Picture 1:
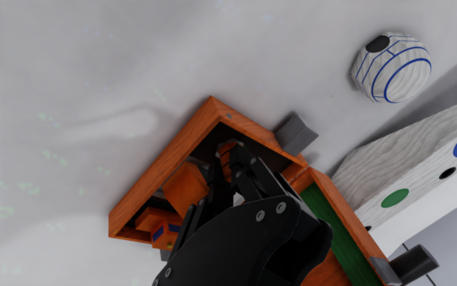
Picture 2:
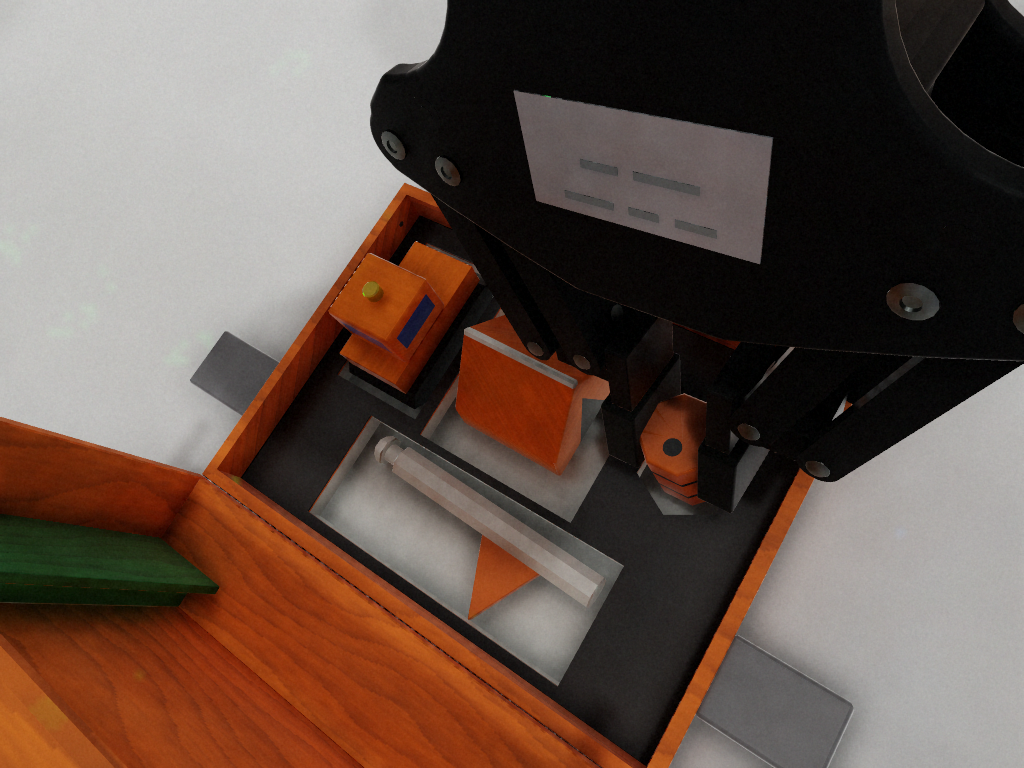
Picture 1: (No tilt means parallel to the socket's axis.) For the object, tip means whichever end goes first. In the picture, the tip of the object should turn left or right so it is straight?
left
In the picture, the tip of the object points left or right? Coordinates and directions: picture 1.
right
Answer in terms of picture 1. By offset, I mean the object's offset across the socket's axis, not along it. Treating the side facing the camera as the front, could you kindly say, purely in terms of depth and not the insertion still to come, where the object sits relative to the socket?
In front of it
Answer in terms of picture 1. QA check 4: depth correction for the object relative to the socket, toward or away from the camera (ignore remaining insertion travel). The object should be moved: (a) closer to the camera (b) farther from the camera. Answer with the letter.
b
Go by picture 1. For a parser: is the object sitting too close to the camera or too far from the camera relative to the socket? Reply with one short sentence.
It is too close to the camera.
